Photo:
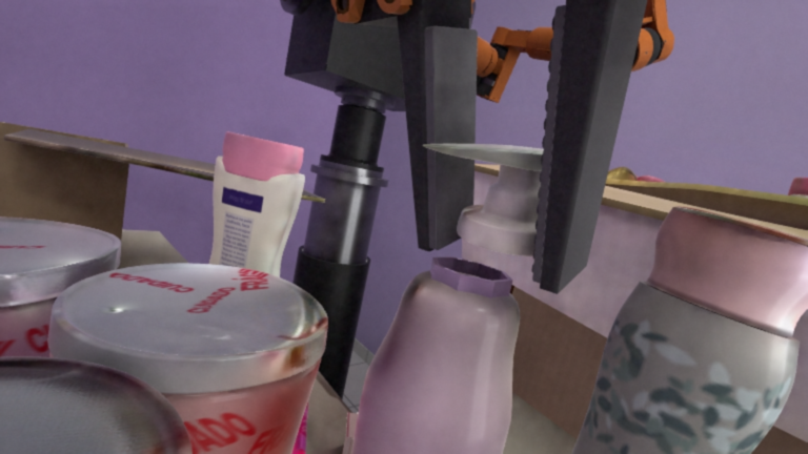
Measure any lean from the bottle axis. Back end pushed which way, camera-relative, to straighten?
Away from the camera.

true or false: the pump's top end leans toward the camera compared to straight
true

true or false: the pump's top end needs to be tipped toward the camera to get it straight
false

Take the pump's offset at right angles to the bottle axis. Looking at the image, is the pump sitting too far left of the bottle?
No

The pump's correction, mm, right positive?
-8.1 mm

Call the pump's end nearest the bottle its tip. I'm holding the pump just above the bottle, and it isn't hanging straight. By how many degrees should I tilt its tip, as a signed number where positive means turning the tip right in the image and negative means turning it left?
-4°

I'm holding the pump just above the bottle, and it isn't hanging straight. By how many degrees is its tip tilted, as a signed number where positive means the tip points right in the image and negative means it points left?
4°

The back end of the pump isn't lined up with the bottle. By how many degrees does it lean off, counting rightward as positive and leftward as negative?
-4°
